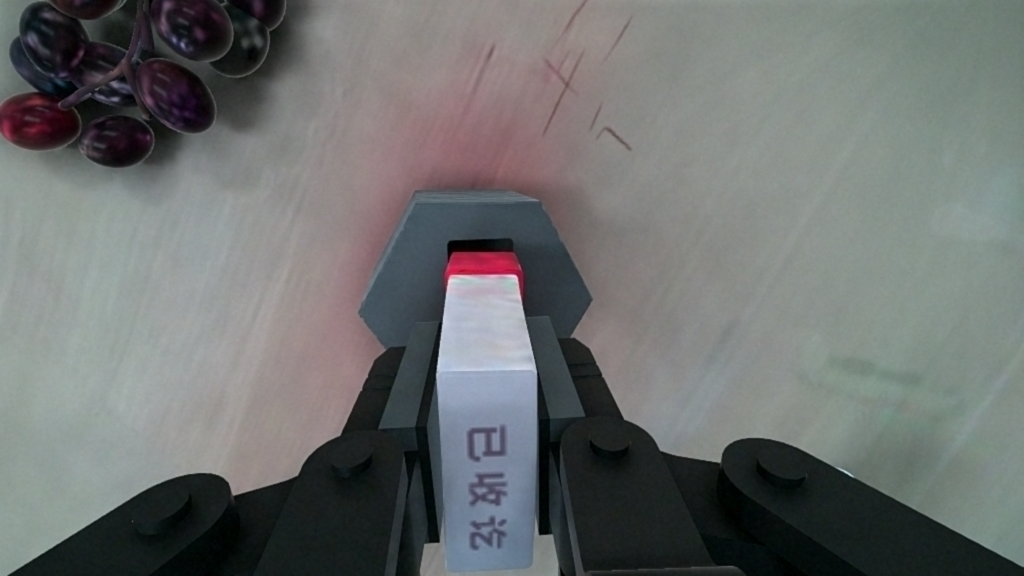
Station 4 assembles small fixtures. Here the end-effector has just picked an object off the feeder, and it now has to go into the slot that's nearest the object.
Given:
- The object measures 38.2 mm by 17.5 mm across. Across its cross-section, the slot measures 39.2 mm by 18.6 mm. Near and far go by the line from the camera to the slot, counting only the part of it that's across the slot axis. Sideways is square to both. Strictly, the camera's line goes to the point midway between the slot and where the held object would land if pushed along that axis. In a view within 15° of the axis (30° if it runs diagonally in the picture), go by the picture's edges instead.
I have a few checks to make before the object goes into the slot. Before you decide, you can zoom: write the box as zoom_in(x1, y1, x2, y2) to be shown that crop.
zoom_in(350, 100, 770, 520)
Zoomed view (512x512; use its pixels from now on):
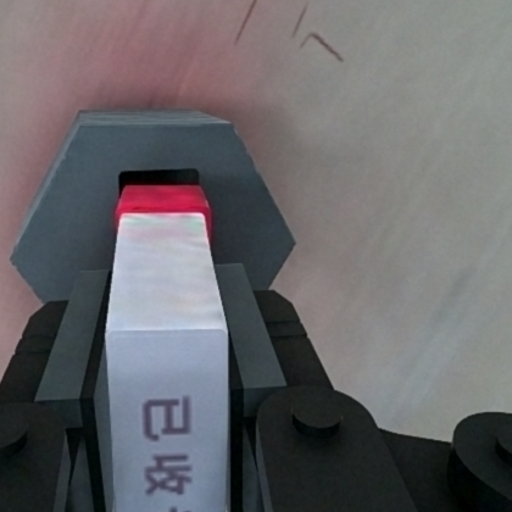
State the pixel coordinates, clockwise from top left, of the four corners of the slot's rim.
[118, 170], [199, 168], [198, 324], [123, 330]
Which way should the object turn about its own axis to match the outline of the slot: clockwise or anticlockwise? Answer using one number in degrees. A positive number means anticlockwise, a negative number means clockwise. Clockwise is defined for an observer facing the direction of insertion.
1
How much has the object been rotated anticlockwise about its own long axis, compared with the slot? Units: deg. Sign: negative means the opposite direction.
-1
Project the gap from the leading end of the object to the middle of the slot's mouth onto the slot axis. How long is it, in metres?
0.0050 m
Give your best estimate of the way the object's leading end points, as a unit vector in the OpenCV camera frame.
[-0.07, -0.27, 0.96]
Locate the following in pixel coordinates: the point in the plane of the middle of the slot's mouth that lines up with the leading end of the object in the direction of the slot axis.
[160, 259]
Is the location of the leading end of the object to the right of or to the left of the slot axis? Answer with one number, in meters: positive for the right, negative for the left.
-0.0008
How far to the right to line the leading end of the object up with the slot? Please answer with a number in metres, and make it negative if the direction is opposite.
0.0008
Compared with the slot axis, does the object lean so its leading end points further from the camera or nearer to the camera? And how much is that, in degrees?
Further, 3°
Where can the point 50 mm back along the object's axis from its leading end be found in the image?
[165, 386]
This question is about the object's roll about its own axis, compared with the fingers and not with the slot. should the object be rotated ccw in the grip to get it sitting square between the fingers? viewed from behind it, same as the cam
yes
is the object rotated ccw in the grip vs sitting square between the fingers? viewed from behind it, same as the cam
no
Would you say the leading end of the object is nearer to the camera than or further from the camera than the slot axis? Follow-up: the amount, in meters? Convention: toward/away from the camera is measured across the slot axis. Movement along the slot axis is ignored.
Further, 0.0018 m
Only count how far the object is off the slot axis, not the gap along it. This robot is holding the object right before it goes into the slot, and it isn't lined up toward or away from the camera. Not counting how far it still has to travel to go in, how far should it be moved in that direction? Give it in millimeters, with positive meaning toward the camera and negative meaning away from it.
+1.8 mm
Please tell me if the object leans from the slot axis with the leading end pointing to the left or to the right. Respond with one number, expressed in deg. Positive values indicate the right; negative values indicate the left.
7
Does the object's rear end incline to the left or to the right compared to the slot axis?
Left
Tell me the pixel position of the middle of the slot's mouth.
[160, 251]
